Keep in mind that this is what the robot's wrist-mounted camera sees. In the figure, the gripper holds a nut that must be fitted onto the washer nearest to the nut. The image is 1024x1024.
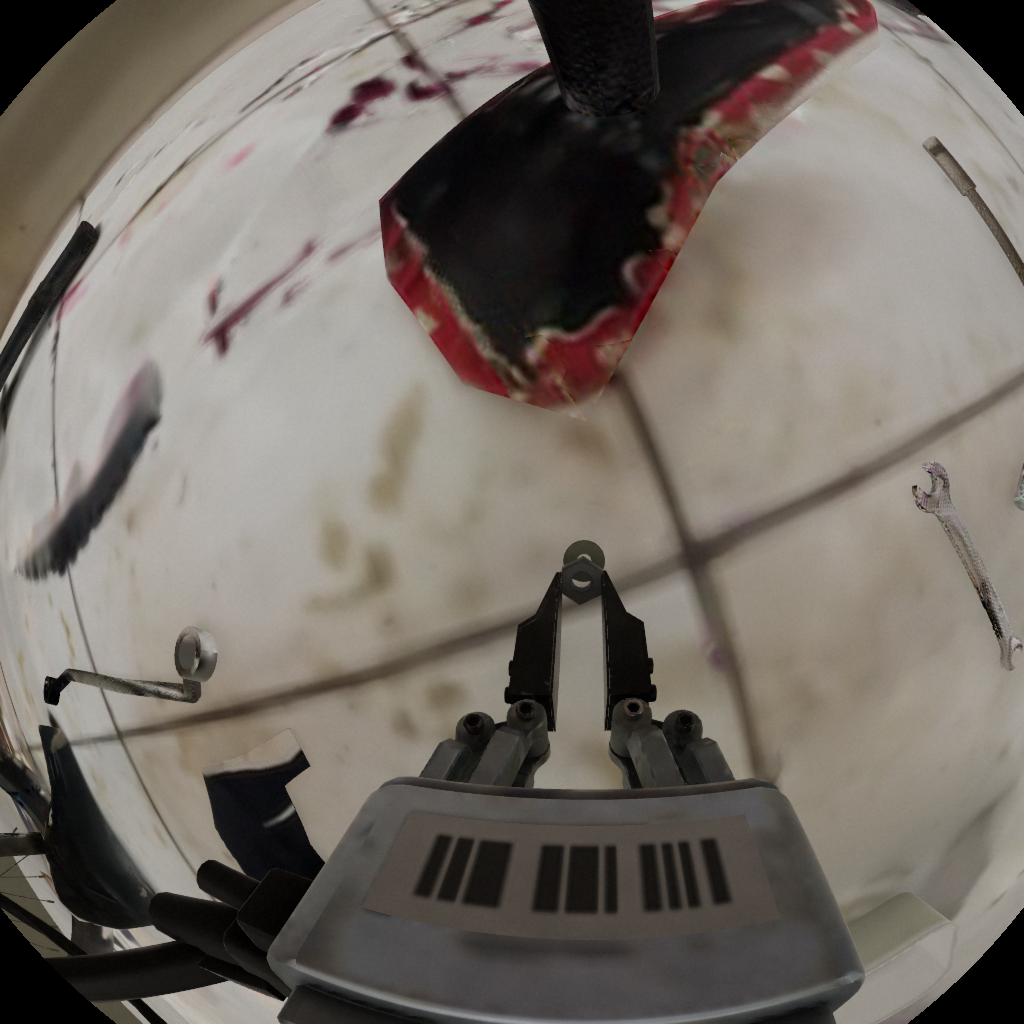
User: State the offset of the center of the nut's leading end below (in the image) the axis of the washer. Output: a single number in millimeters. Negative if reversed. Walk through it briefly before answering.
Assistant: Leading end at (581, 578), washer at (584, 561)
Gap along the axis ≈ 1.3 mm
Pushed straight on, it lands at (581, 577)
Its miss has a component of 16.5 px down in the image
Scale that way ≈ 2.62 px/mm
Offset = 16.5 / 2.62 = 6.3 mm
Answer: 6.3

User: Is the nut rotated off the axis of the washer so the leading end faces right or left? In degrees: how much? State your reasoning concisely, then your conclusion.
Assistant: Leading end at (581, 578)
10 mm back along its center line: (581, 583)
If it were straight, that would be at (580, 581)
The difference has a component of 0.8 px right
At about 2.81 px/mm, that's 0.8 / 2.81 = 0.3 mm
Its rear end leans asin(0.3 / 10) = 2° that way, so its leading end points left
Answer: left, 2°
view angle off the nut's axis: 12°
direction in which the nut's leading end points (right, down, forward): [0.16, -0.06, 0.99]
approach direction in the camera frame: [0.19, 0.01, 0.98]
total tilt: 4°
